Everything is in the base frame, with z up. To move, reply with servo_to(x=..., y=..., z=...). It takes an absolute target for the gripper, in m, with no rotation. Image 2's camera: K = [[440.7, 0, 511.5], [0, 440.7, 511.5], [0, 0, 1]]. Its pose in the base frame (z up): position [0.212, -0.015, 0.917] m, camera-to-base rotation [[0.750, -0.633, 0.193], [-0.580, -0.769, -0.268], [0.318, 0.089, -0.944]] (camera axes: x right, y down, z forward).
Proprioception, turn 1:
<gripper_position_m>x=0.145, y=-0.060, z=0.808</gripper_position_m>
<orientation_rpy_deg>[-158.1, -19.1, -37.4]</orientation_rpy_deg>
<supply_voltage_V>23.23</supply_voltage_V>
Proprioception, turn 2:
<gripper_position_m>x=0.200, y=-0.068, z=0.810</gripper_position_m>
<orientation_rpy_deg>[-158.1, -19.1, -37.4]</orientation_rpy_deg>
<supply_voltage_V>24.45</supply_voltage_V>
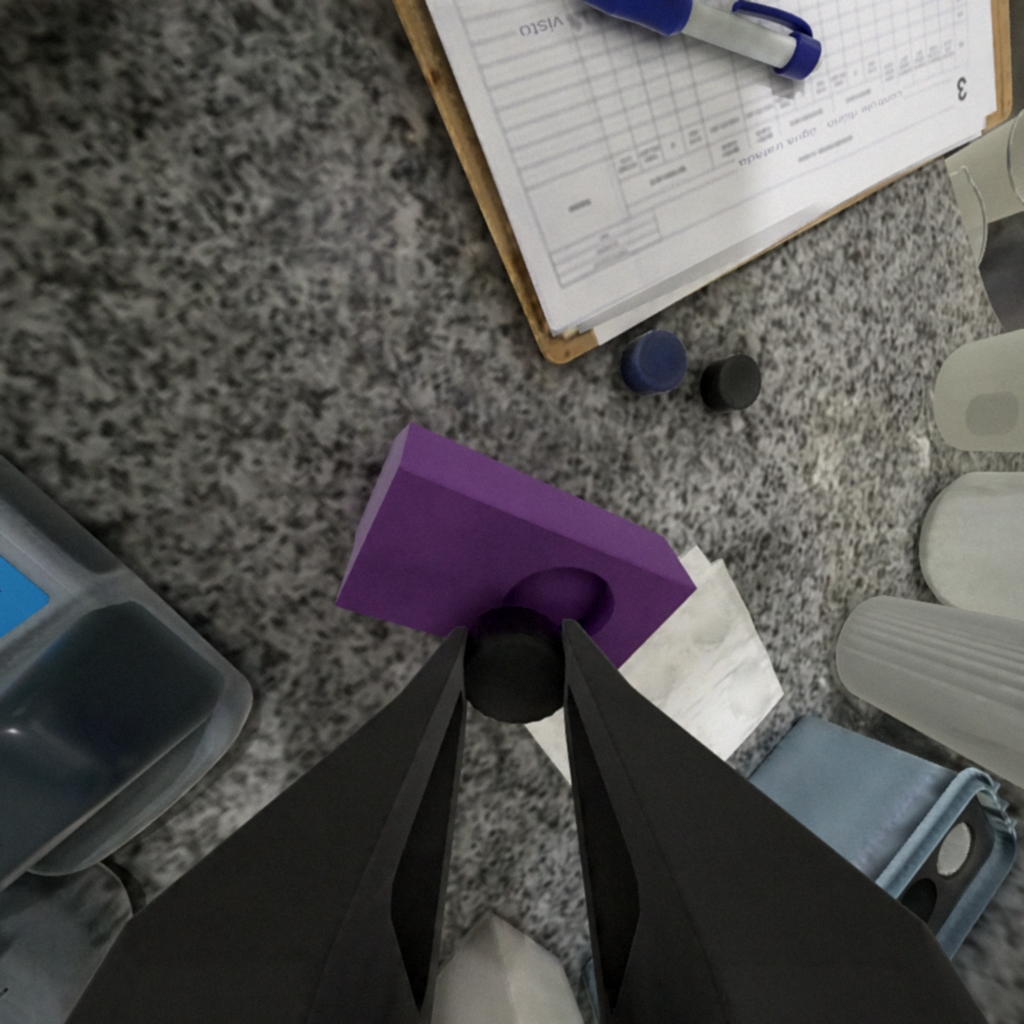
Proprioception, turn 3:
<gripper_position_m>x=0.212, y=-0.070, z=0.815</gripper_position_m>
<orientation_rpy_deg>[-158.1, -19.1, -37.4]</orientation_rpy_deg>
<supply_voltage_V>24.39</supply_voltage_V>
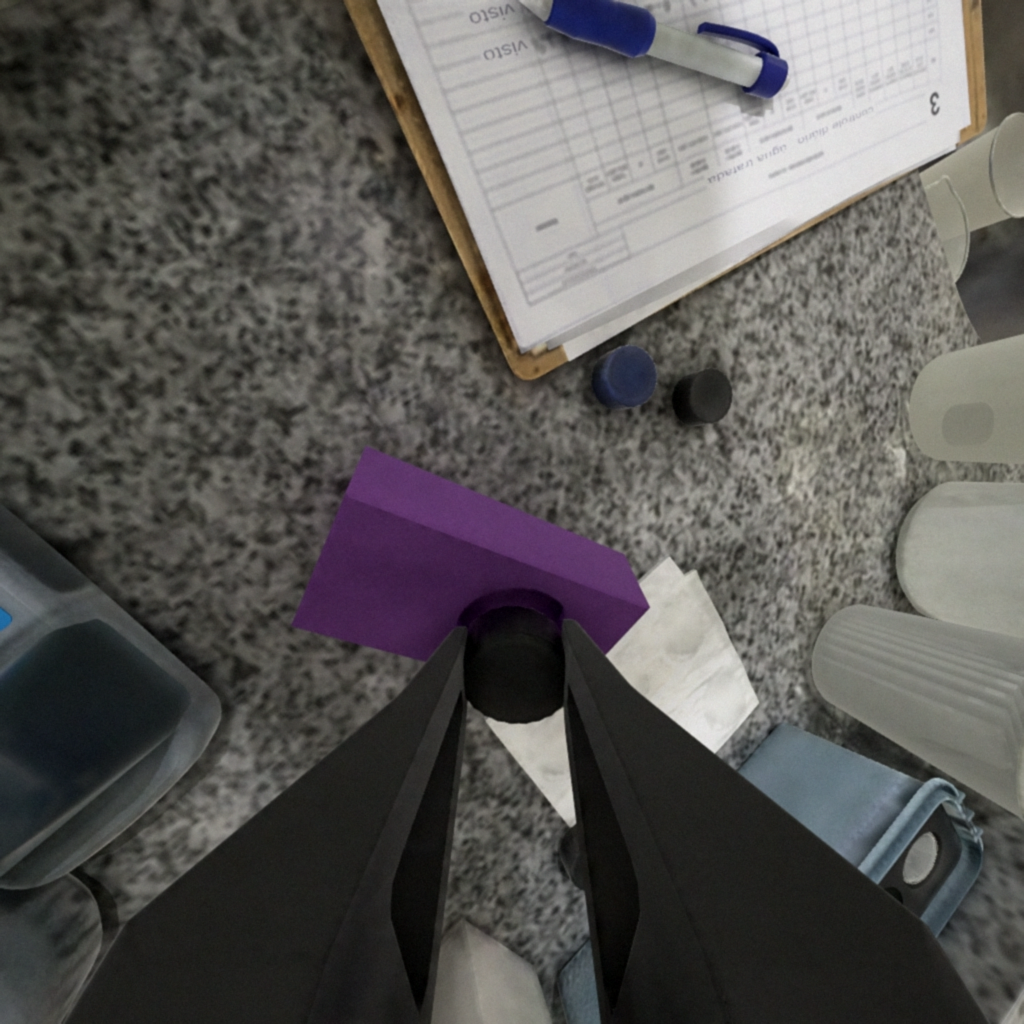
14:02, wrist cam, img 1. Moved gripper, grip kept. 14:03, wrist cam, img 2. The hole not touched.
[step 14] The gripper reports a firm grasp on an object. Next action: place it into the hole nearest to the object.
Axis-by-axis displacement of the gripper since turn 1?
x=0.067, y=-0.010, z=0.007

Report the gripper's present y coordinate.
-0.070

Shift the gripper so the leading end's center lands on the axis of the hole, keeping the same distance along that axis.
servo_to(x=0.212, y=-0.071, z=0.814)

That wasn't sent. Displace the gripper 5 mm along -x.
servo_to(x=0.207, y=-0.070, z=0.815)
